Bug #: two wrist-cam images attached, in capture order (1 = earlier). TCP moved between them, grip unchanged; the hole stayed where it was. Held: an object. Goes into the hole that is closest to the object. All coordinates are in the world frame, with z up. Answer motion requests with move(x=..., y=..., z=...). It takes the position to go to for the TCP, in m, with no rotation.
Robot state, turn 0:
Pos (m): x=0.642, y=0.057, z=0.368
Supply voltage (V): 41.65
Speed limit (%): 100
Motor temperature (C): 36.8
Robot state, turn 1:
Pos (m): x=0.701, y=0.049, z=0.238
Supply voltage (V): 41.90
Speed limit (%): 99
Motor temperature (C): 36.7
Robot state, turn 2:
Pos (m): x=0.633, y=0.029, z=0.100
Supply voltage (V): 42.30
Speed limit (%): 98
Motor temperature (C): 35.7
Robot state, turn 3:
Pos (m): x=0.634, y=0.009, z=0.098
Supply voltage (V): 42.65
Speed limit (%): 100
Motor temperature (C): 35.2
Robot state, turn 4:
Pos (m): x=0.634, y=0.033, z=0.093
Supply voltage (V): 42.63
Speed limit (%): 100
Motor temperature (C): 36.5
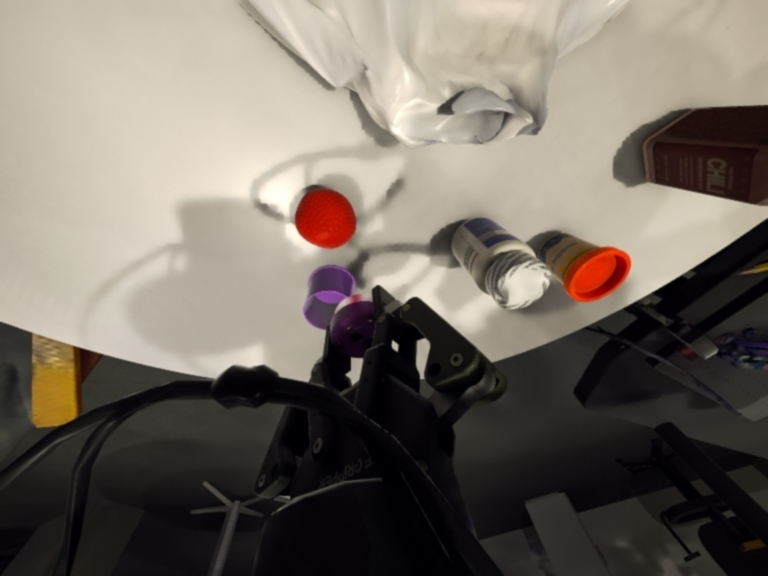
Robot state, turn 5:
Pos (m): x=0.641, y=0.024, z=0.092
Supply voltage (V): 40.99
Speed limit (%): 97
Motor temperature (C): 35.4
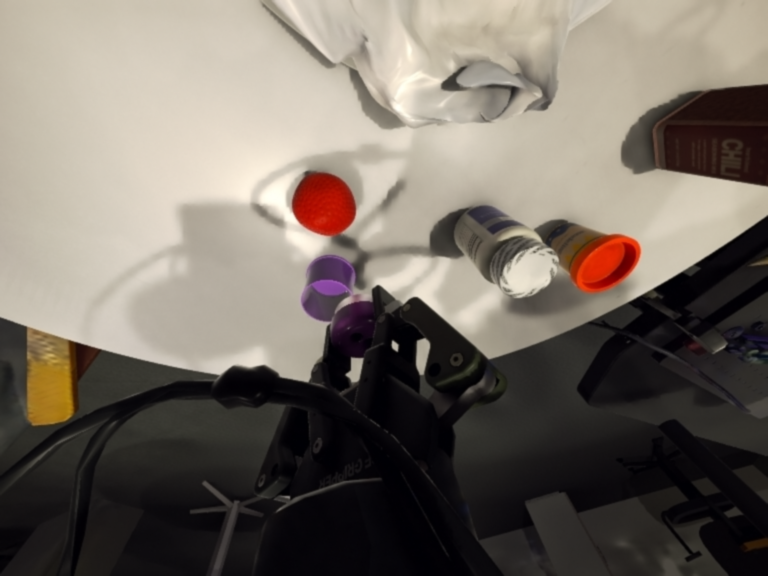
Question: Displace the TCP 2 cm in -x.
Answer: move(x=0.621, y=0.024, z=0.092)
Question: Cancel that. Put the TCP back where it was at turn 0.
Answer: move(x=0.642, y=0.057, z=0.368)
